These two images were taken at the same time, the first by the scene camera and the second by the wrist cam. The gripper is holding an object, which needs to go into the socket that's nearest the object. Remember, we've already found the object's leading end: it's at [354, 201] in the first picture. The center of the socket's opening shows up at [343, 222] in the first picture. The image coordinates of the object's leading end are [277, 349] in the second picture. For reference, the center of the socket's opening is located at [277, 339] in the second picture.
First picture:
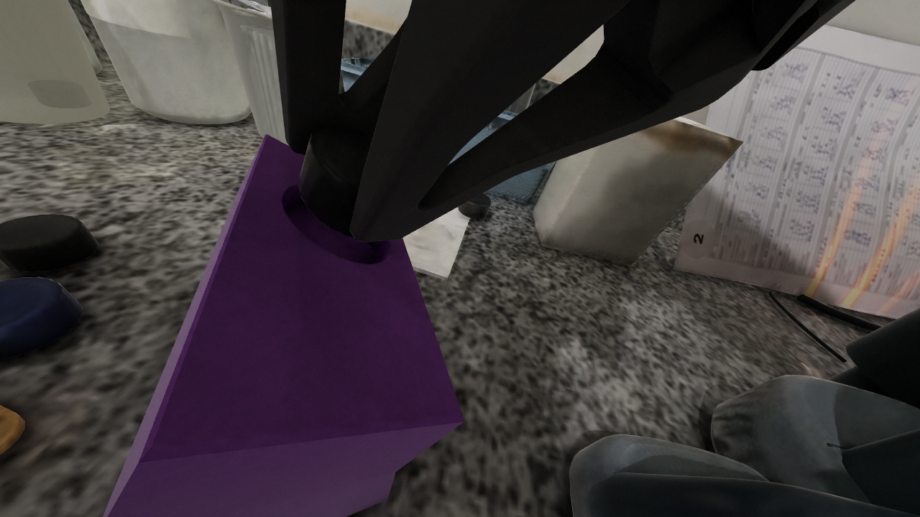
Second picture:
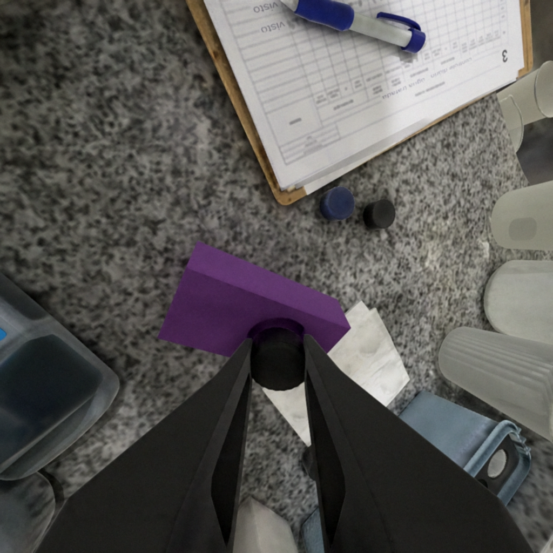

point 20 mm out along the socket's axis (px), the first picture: [382, 164]
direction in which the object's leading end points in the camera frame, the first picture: [-0.59, 0.58, 0.56]
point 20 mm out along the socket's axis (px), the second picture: [281, 374]
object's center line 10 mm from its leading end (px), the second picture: [277, 364]
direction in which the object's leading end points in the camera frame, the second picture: [0.00, -0.34, 0.94]
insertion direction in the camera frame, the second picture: [-0.10, -0.54, 0.83]
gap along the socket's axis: 7.7 mm
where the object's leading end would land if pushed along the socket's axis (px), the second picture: [276, 337]
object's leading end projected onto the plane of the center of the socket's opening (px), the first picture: [339, 223]
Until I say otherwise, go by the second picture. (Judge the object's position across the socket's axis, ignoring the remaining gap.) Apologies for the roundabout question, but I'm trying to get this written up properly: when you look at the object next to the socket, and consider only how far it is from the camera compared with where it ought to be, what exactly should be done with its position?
Move it farther from the camera
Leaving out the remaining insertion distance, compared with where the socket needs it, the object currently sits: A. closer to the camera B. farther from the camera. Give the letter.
A
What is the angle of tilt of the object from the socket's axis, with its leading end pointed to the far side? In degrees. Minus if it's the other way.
14
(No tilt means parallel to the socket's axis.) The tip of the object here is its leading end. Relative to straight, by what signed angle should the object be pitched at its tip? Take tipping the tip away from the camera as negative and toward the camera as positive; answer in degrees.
+14°
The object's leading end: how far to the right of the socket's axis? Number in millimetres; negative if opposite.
-0.3
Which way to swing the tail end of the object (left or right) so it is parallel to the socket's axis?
right
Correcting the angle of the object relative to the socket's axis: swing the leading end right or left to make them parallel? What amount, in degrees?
left, 4 degrees
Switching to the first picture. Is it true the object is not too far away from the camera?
Yes
